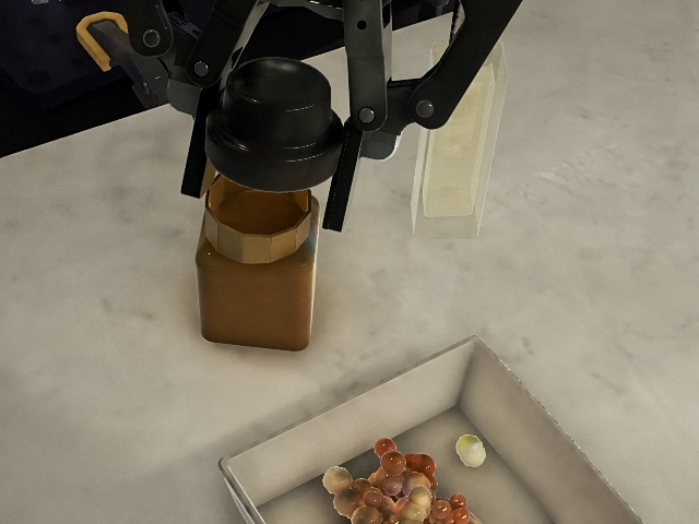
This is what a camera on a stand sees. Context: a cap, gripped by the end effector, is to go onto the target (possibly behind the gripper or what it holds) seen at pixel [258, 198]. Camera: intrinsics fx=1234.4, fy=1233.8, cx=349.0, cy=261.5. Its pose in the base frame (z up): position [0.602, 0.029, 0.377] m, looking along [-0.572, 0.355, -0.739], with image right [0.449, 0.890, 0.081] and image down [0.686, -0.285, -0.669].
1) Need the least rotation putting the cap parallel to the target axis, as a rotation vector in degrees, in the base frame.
[4, 6, 0]
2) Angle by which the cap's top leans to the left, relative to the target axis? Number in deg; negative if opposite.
-1
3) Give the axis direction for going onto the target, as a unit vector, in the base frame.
[0.00, 0.00, -1.00]
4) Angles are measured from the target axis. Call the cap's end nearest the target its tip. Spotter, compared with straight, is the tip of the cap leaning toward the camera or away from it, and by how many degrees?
Toward the camera, 7°
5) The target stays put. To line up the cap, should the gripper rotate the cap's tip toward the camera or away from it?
Rotate the tip 7° away from the camera.
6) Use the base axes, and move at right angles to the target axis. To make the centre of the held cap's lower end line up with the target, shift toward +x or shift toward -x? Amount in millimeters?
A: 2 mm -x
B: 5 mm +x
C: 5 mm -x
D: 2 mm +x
C
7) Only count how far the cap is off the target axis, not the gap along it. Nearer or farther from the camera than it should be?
nearer
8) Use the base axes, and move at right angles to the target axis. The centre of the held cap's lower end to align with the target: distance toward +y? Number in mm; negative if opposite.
-2
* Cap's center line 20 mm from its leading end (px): [276, 108]
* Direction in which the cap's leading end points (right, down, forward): [-0.09, 0.75, 0.65]
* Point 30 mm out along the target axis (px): [261, 136]
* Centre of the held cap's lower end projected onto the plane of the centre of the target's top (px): [270, 206]
